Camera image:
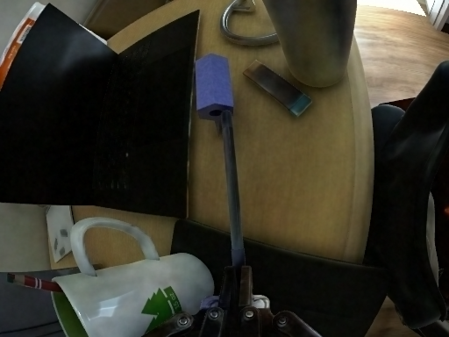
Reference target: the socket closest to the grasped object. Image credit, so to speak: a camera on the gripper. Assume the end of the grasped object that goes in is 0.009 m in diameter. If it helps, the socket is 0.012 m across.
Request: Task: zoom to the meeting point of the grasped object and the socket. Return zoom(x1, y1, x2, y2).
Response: zoom(180, 70, 280, 170)
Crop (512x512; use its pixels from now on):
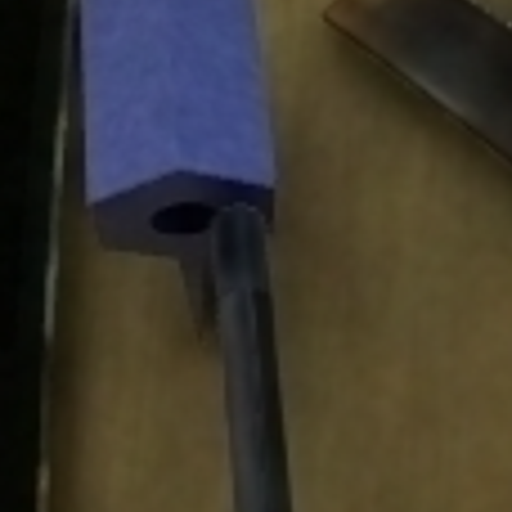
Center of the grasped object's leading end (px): (236,215)
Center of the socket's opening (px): (185,219)
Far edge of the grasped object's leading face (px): (237,227)
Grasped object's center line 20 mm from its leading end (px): (247,326)
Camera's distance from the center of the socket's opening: 17.1 cm
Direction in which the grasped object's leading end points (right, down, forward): [-0.08, -0.98, 0.18]
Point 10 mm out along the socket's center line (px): (189,273)
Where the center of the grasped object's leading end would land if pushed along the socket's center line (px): (236,207)
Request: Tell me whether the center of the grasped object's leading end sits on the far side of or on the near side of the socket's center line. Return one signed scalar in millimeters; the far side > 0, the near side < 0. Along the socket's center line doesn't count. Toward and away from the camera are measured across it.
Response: -2.7
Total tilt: 0°
